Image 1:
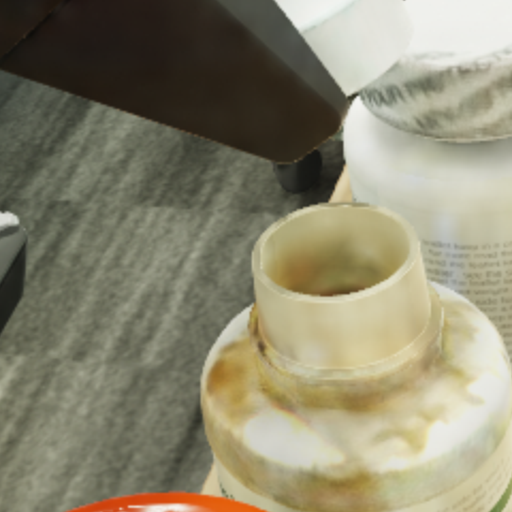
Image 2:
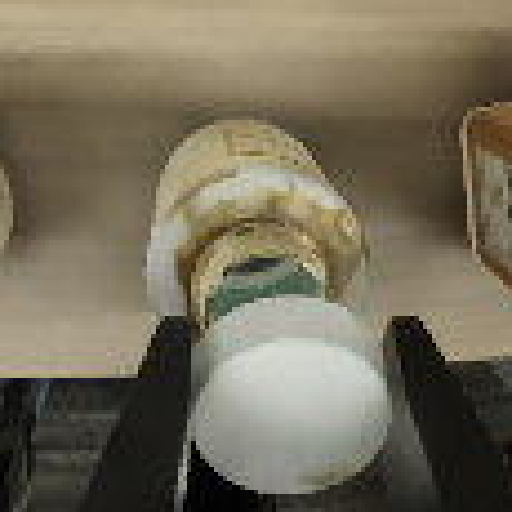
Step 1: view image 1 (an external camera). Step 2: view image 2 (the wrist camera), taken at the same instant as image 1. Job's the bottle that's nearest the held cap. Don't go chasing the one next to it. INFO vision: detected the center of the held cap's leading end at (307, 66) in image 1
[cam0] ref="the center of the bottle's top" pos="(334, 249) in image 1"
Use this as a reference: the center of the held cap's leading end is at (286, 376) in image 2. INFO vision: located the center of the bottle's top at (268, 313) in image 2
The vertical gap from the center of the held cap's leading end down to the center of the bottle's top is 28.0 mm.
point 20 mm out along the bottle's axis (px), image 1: (315, 120)
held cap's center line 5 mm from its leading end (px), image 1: (292, 31)
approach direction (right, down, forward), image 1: [0.19, 0.83, 0.53]
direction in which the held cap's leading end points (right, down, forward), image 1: [0.40, 0.83, 0.39]
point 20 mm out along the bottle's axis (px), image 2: (278, 356)
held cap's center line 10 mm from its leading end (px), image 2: (291, 420)
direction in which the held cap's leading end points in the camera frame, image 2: [-0.04, -0.35, 0.94]
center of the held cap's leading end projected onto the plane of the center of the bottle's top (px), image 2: (270, 313)
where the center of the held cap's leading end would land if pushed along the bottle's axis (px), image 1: (333, 250)

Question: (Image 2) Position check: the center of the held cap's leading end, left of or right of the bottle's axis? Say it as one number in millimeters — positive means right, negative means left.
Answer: 0.3

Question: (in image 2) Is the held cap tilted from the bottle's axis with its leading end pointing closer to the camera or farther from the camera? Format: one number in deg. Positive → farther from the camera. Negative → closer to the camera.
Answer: -13

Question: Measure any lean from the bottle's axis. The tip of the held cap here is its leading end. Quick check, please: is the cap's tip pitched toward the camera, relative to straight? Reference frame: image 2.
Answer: Yes
